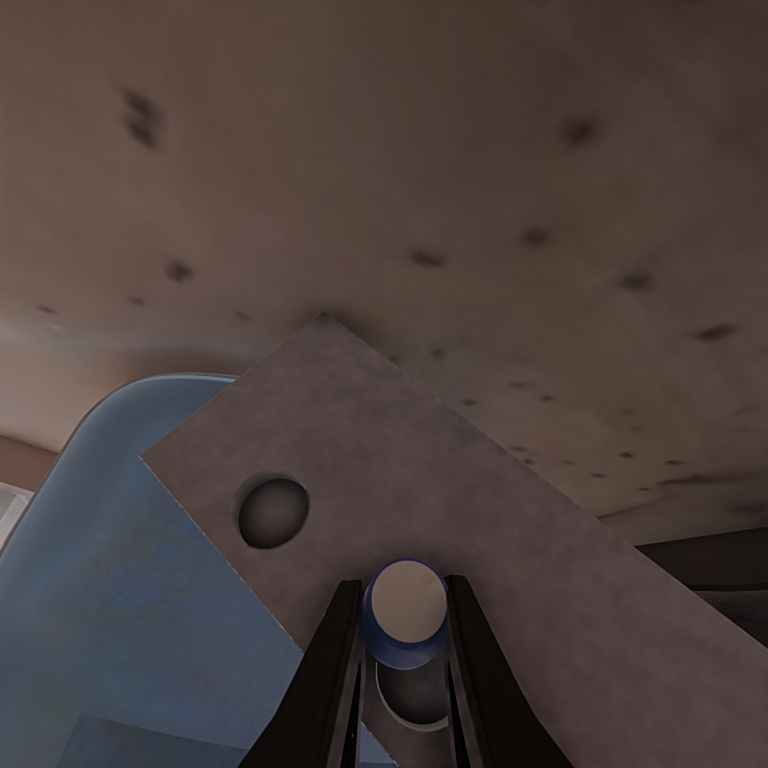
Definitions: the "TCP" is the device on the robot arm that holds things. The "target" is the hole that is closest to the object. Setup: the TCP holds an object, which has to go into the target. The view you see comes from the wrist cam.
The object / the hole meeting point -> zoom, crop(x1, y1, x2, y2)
crop(190, 418, 540, 768)
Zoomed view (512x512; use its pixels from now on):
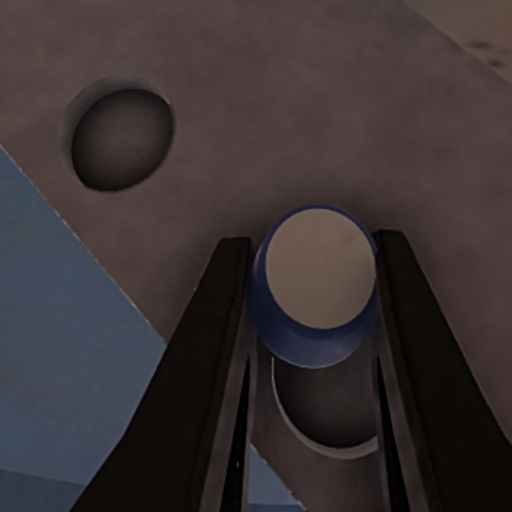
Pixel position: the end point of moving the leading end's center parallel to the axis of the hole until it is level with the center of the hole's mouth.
(307, 295)
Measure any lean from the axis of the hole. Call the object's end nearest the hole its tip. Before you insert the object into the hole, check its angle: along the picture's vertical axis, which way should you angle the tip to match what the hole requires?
Up
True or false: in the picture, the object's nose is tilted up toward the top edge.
False
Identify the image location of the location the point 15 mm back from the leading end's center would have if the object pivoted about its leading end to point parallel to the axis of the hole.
(314, 287)
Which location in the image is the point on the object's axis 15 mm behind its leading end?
(320, 266)
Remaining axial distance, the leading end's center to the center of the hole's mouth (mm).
Unclear when looking along the axis: probably 12 to 26 mm. A side view would settle it.
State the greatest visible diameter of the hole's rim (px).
168 px
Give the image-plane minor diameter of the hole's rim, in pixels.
139 px
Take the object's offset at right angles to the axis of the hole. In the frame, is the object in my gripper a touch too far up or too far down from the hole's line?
up
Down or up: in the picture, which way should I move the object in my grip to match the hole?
down
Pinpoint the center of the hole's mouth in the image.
(341, 370)
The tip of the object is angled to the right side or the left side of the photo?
It is angled to the left side.
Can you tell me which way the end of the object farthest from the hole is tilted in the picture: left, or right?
Right
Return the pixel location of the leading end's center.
(310, 292)
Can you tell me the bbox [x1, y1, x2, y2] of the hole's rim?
[271, 290, 411, 458]
